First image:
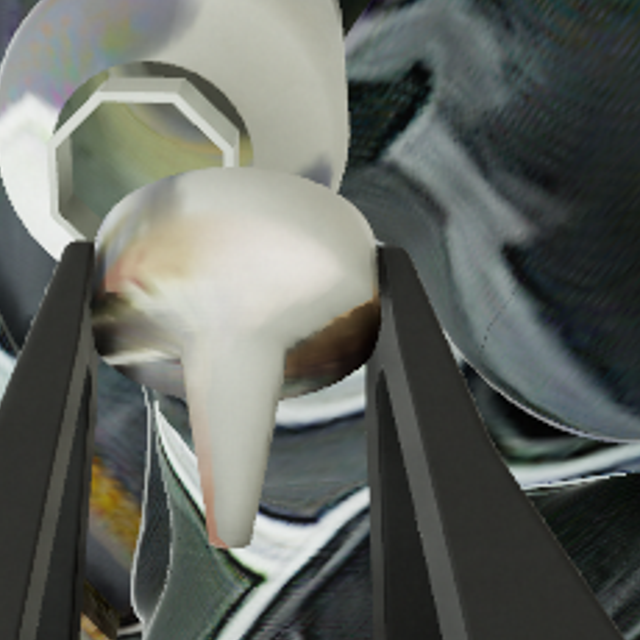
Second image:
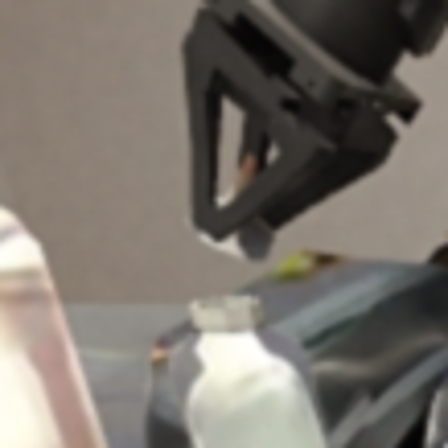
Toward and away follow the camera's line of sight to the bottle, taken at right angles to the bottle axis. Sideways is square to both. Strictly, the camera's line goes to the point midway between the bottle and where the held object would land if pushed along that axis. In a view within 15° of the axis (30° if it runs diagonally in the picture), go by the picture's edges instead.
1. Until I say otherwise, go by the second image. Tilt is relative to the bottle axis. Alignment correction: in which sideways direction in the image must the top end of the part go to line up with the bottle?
Left
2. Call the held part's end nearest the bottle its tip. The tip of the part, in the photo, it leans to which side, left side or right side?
left
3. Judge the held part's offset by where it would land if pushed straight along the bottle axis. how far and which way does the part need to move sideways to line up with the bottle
8.1 mm left
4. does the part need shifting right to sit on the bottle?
no
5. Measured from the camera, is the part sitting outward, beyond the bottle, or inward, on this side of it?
Outward
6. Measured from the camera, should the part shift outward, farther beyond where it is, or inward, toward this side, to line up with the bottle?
Inward
